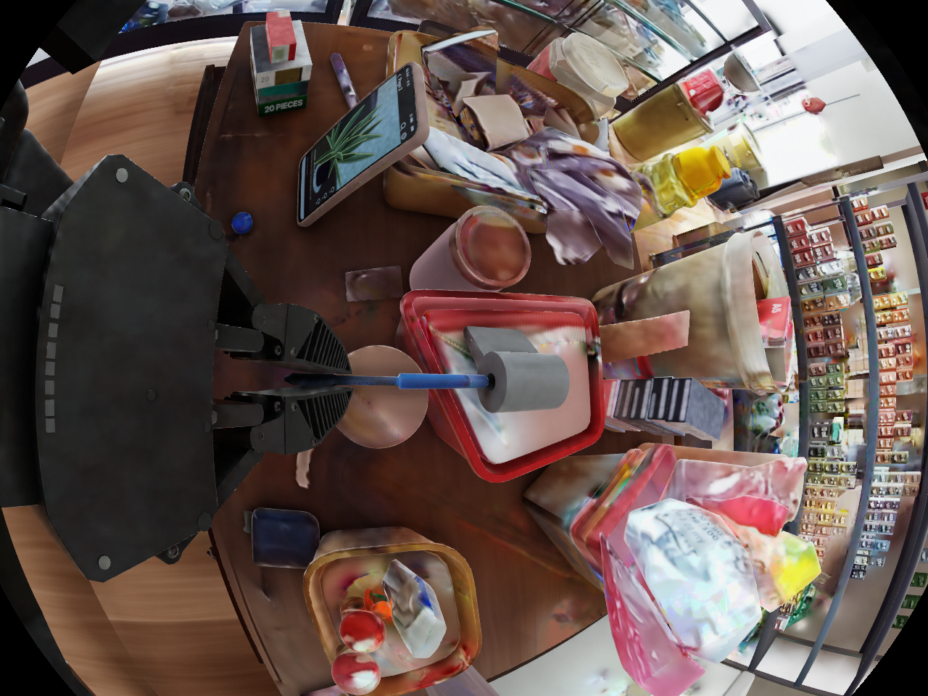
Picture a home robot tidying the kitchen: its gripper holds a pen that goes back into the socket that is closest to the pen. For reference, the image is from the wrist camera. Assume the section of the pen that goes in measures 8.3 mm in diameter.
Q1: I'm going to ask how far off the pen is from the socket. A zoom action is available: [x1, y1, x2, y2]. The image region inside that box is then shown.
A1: [420, 330, 520, 430]
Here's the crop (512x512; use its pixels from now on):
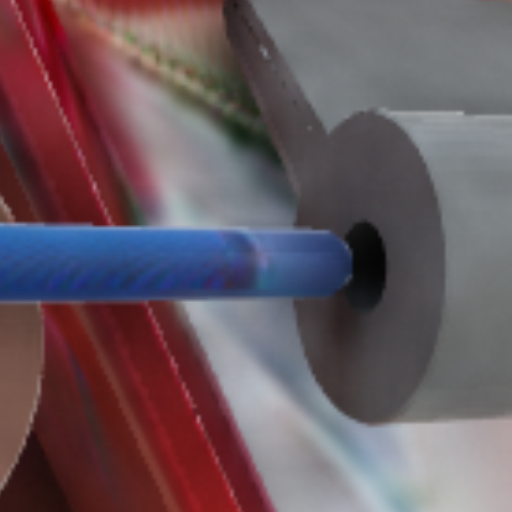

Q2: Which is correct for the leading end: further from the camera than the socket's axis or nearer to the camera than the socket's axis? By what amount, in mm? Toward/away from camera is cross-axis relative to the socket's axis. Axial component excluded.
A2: further, 4 mm

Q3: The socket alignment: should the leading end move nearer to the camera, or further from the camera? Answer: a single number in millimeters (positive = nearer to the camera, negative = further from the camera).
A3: 4

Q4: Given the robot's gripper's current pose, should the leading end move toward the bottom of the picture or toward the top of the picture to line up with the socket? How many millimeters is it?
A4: 0 mm

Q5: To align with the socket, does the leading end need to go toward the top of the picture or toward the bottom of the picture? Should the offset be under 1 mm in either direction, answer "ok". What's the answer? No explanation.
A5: ok

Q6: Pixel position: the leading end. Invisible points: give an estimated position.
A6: [342, 263]

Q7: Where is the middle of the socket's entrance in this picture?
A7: [363, 267]

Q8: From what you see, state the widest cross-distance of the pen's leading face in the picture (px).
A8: 58 px

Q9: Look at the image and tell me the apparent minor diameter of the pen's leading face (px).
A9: 27 px

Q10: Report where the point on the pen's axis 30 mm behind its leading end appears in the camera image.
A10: [103, 263]

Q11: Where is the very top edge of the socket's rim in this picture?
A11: [362, 220]

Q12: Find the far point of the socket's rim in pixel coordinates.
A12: [340, 267]

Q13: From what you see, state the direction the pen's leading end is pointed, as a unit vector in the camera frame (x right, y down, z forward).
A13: [0.91, 0.04, 0.41]

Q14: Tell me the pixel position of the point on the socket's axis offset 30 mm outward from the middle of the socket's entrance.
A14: [122, 267]

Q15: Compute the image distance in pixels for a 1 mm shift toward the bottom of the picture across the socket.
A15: 8.6

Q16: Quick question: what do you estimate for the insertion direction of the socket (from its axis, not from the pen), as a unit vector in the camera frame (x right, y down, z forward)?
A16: [0.90, 0.04, 0.43]

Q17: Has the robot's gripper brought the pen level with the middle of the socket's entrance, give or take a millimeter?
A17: yes

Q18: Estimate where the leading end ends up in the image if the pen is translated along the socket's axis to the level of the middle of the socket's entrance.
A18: [346, 263]

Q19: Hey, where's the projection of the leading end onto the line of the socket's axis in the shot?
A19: [359, 267]
